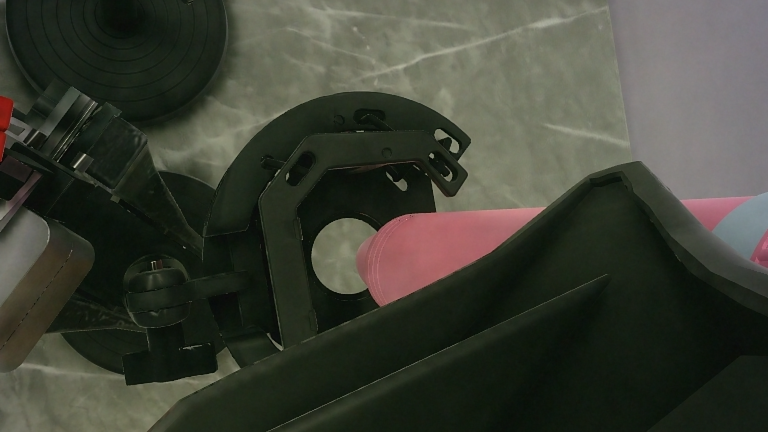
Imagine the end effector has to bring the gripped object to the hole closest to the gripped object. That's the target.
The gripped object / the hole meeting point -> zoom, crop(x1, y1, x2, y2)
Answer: crop(260, 140, 450, 330)
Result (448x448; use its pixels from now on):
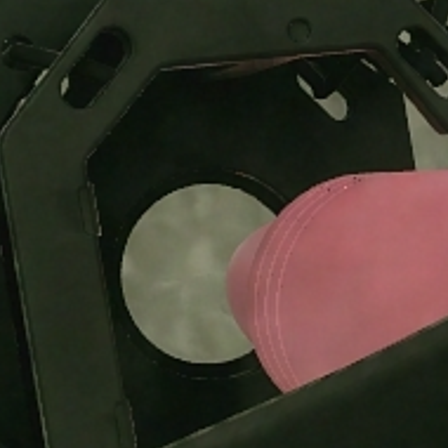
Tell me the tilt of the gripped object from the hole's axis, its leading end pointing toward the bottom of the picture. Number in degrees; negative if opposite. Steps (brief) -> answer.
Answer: Leading end at (275, 283)
50 mm back along its center line: (407, 306)
If it were straight, that would be at (400, 299)
The difference has a component of 6.5 px toward the bottom of the picture
At about 8.41 px/mm, that's 6.5 / 8.41 = 0.8 mm
Its rear end leans asin(0.8 / 50) = 1° that way, so its leading end points toward the top of the picture
Answer: -1
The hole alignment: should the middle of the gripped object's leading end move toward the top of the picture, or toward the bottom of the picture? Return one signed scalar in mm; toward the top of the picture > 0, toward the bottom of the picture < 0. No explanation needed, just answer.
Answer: 0.4
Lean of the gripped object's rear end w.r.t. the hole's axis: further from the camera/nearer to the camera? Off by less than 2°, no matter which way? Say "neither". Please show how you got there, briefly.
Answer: Leading end at (275, 283)
50 mm back along its center line: (407, 306)
If it were straight, that would be at (400, 299)
The difference has a component of 7.9 px further from the camera
At about 7.82 px/mm, that's 7.9 / 7.82 = 1.0 mm
Its rear end leans asin(1.0 / 50) = 1° that way, so its leading end points nearer to the camera
Answer: neither
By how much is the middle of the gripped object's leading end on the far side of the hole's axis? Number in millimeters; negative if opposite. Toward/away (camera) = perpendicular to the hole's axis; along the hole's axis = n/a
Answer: 7.3
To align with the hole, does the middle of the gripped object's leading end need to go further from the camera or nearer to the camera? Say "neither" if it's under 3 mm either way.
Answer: Nearer
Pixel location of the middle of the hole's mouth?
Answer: (213, 273)
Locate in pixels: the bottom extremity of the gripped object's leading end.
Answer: (268, 340)
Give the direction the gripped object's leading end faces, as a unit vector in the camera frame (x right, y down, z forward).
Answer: [-0.32, 0.00, 0.95]
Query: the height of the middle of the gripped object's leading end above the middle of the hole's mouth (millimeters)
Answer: 8.6 mm
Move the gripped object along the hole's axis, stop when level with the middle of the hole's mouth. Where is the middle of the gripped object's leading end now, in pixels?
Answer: (259, 281)
